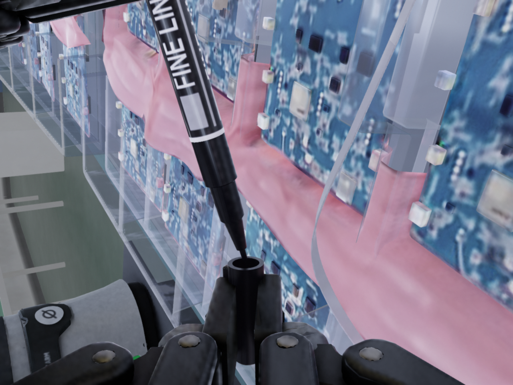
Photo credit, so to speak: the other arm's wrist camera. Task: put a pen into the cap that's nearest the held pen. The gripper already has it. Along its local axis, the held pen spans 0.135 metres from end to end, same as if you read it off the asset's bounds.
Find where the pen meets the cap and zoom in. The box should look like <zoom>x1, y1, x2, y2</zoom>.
<zoom>180, 160, 320, 300</zoom>
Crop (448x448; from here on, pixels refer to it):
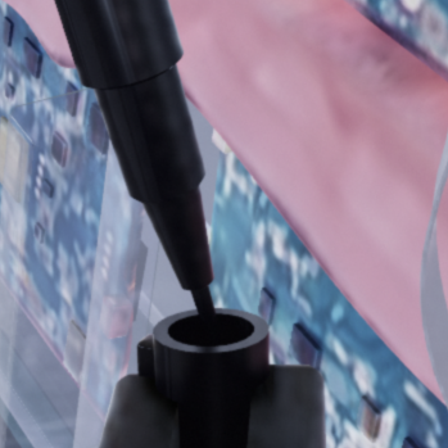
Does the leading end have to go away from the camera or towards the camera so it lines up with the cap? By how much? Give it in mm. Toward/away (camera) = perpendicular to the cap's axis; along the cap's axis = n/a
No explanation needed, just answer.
Towards, 0.5 mm
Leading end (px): (210, 323)
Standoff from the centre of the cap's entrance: 0.5 mm
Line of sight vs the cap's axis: 67 degrees
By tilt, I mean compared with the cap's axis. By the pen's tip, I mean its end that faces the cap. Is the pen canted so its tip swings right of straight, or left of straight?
Right
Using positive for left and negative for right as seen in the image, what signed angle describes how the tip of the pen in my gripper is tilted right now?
-14°
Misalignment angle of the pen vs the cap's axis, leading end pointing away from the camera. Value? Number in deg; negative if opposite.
4
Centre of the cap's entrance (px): (211, 330)
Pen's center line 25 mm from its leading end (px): (136, 81)
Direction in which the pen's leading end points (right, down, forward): [0.26, 0.91, 0.34]
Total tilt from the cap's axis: 14 degrees
